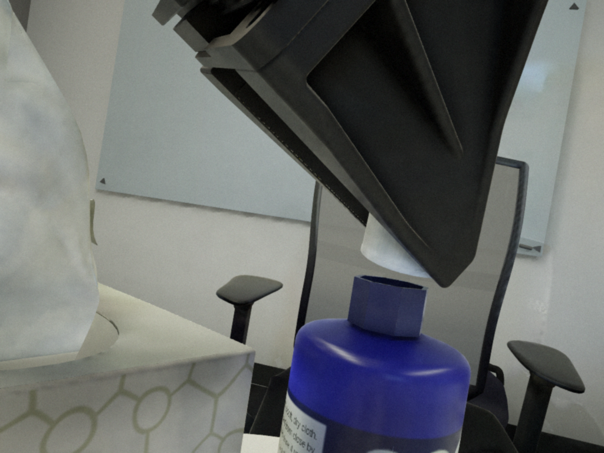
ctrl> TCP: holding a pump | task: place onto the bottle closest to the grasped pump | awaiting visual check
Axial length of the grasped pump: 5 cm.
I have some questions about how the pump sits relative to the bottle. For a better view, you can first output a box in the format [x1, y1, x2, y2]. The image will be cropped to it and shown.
[340, 180, 500, 340]
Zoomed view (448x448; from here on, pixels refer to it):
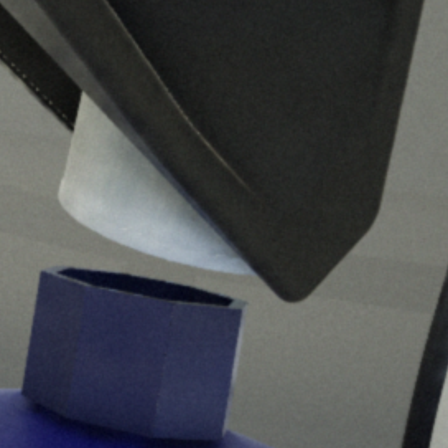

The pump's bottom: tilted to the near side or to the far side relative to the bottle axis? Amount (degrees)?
Far side, 14°

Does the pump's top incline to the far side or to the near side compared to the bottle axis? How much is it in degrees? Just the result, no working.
Near side, 14°

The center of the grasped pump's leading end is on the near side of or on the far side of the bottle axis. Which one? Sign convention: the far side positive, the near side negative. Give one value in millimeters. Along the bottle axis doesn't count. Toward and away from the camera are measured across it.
+2

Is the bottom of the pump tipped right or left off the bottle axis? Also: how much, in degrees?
Left, 4°

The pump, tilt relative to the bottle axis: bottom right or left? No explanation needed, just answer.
Left

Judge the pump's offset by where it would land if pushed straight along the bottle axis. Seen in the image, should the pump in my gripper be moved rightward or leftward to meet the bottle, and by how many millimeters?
Leftward, 3 mm

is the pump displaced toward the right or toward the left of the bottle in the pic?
toward the right
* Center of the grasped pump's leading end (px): [187, 223]
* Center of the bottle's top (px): [144, 286]
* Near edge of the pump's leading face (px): [180, 264]
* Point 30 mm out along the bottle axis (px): [190, 2]
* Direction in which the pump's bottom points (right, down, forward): [-0.17, 0.95, 0.26]
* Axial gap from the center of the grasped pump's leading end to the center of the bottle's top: 7 mm
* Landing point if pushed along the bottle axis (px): [177, 290]
